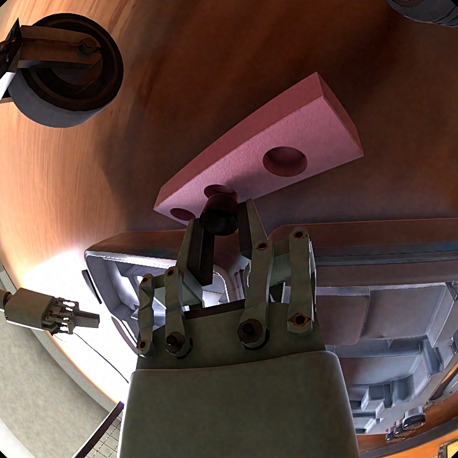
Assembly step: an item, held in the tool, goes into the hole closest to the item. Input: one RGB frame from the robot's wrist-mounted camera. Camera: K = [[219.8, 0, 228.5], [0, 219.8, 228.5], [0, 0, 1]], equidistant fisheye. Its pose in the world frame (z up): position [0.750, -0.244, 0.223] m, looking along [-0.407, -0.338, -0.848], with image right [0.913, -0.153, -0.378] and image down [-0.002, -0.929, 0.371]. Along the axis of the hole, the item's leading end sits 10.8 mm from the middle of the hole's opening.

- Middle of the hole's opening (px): (220, 194)
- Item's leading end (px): (223, 204)
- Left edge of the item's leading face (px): (207, 201)
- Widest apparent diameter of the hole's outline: 35 px
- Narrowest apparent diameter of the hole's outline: 18 px
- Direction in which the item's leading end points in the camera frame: [0.16, -0.75, 0.64]
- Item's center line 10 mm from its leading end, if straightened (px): (220, 216)

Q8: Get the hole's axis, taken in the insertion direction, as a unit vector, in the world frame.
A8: [0.00, 0.68, -0.74]

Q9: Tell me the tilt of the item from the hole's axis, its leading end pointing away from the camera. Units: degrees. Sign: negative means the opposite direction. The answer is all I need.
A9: 16

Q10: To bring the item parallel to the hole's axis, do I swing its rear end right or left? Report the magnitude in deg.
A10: Right, 2°

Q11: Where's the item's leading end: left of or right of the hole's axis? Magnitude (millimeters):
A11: Right, 3.8 mm

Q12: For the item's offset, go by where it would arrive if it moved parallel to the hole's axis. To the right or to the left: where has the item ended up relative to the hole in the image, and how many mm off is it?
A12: To the right, 3.8 mm

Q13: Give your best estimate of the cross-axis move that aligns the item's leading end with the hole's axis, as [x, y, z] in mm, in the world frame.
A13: [-5.1, -1.0, -0.9]

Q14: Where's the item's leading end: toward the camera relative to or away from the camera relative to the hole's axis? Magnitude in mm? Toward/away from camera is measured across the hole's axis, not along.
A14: Toward, 3.7 mm

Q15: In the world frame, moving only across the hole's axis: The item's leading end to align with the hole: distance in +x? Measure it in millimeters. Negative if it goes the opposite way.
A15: -5.1
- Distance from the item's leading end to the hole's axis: 5.3 mm
